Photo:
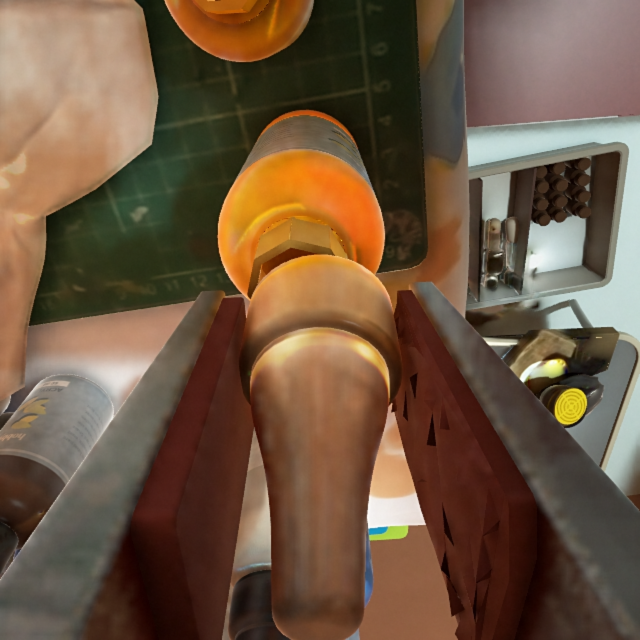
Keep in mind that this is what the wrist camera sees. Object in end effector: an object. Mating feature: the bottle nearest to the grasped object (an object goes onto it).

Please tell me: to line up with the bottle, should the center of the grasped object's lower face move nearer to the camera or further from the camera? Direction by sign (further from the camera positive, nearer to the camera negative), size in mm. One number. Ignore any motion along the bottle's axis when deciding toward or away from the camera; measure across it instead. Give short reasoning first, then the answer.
Leading end at (320, 317), bottle at (298, 288)
Gap along the axis ≈ 7.3 mm
Pushed straight on, it lands at (320, 295)
Its miss has a component of 7.4 px further from the camera
Scale that way ≈ 5.18 px/mm
Offset = 7.4 / 5.18 = 1.4 mm
So: -1.4

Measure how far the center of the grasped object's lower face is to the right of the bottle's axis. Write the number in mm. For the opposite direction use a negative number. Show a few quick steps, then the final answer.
Leading end at (320, 317), bottle at (298, 288)
Gap along the axis ≈ 7.3 mm
Pushed straight on, it lands at (320, 295)
Its miss has a component of 21.6 px to the right
Scale that way ≈ 5.83 px/mm
Offset = 21.6 / 5.83 = 3.7 mm
So: 3.7

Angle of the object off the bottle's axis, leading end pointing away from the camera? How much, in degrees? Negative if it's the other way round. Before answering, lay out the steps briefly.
If it were straight, the object would be seen about 31° from end-on
It's seen about 35° from end-on
Its back end leans 35 - 31 = 4° further from the camera, so its leading end points nearer to the camera
So: -4

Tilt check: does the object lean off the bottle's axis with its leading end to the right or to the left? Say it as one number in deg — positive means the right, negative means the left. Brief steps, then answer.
Leading end at (320, 317)
30 mm back along its center line: (319, 477)
If it were straight, that would be at (323, 462)
The difference has a component of 2.7 px to the left
At about 9.39 px/mm, that's 2.7 / 9.39 = 0.3 mm
Its back end leans asin(0.3 / 30) = 1° that way, so its leading end points to the right
So: 1

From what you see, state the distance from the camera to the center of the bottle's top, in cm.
8.1 cm

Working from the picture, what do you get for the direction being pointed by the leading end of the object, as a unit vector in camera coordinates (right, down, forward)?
[0.00, -0.58, 0.82]

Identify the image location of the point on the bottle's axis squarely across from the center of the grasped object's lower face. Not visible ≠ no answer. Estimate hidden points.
(297, 309)

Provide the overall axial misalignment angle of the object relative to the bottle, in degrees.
5
